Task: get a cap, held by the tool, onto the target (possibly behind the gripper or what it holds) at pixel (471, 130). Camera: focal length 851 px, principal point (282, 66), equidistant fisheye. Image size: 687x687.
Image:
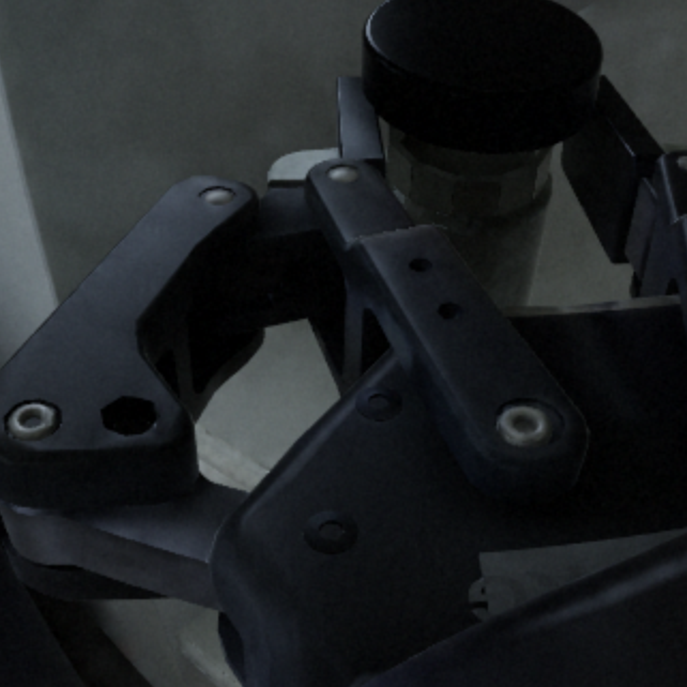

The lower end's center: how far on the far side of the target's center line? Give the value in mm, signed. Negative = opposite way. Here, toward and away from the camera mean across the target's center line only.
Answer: -25
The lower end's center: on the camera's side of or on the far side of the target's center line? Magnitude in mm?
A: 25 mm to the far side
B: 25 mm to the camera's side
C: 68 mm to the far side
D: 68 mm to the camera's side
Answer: B
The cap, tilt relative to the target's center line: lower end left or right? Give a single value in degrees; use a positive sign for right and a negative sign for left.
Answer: -0.2
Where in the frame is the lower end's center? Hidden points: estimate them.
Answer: (478, 86)
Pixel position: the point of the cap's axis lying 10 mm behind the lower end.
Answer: (483, 40)
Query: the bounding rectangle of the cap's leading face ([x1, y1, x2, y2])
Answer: [361, 32, 594, 155]
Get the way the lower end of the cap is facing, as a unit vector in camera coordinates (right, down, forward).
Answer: [0.02, 0.87, 0.49]
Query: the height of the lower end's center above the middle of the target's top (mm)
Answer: 27
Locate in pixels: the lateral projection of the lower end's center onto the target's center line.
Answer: (481, 26)
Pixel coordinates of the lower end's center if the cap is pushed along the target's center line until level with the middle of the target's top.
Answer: (465, 197)
